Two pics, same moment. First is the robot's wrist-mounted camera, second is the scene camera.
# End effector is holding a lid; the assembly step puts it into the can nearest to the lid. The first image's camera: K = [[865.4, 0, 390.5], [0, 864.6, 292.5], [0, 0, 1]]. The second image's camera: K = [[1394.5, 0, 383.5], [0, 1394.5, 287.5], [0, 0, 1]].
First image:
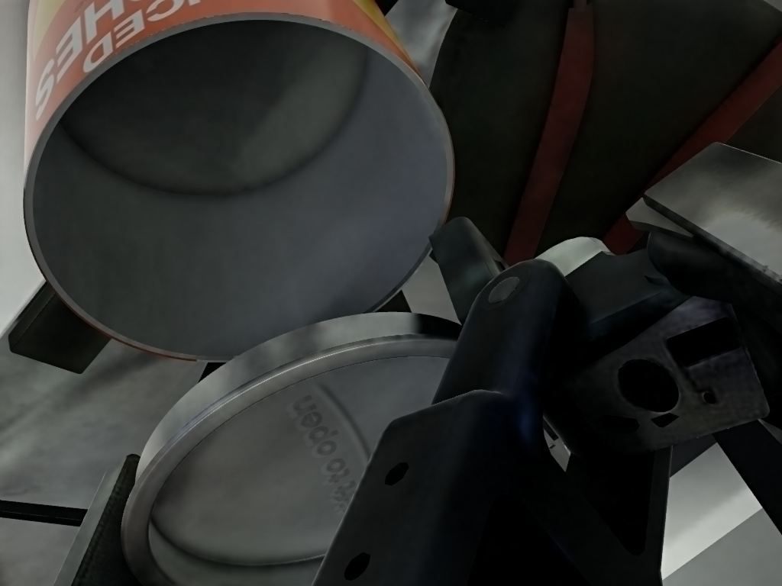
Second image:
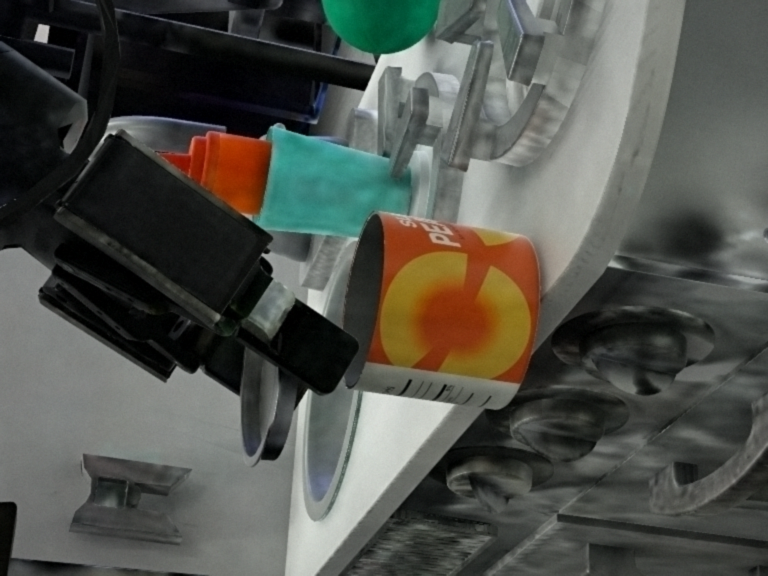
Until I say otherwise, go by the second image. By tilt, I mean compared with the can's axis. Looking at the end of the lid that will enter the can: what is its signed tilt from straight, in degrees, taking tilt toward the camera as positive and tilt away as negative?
-3.7°
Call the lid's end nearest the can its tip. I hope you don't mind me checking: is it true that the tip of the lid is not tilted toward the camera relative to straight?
Yes
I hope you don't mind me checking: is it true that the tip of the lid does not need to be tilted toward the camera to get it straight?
No
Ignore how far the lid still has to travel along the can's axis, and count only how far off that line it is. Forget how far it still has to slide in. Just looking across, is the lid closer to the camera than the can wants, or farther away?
farther away
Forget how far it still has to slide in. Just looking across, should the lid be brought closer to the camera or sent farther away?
closer
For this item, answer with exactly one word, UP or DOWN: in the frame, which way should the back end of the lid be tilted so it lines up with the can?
UP
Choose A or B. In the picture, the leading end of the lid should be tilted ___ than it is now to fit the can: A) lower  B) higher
A
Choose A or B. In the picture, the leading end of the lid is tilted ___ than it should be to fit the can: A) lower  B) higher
B
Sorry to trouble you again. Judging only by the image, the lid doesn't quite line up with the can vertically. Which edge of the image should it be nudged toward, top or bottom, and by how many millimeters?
Top, 30.7 mm
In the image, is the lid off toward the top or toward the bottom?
Bottom
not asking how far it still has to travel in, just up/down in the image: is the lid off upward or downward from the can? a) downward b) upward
a
